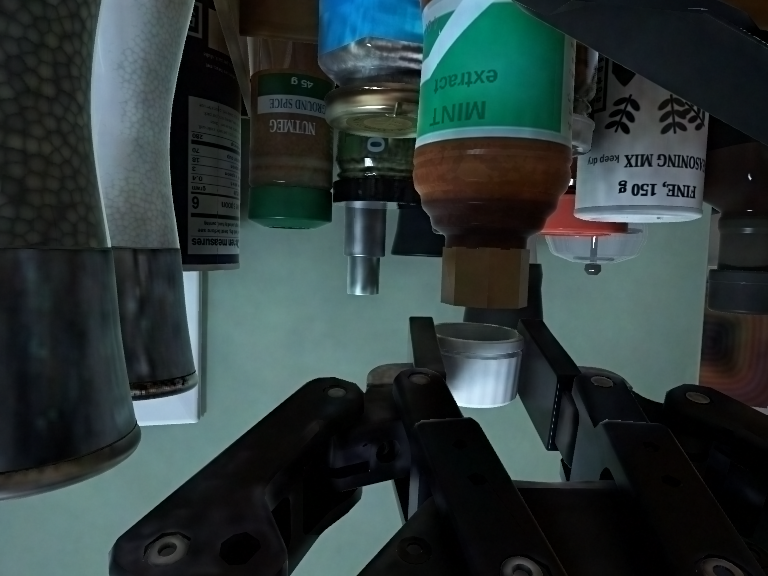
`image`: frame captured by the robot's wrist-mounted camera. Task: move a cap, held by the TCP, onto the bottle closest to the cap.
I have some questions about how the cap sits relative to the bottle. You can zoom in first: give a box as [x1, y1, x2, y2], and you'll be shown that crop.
[390, 250, 580, 440]
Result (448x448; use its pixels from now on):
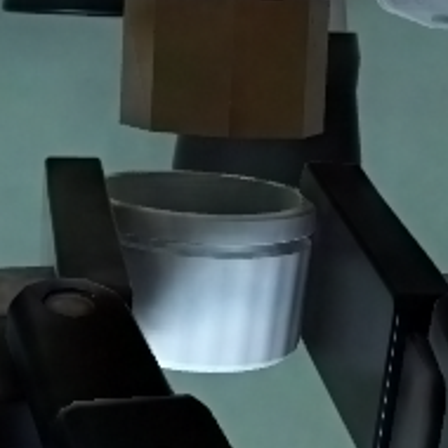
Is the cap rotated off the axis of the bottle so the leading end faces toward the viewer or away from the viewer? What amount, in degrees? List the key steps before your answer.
Leading end at (197, 191)
10 mm back along its center line: (193, 268)
If it were straight, that would be at (194, 269)
The difference has a component of 0.9 px away from the viewer
At about 1.52 px/mm, that's 0.9 / 1.52 = 0.6 mm
Its back end leans asin(0.6 / 10) = 3° that way, so its leading end points toward the viewer
Answer: 3 degrees toward
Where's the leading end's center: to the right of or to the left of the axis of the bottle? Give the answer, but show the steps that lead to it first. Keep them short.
Leading end at (197, 191), bottle at (220, 127)
Gap along the axis ≈ 8.7 mm
Pushed straight on, it lands at (200, 124)
Its miss has a component of 19.9 px to the left
Scale that way ≈ 8.11 px/mm
Offset = 19.9 / 8.11 = 2.5 mm
Answer: Left
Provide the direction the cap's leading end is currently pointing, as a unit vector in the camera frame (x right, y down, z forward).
[0.04, -0.99, -0.13]
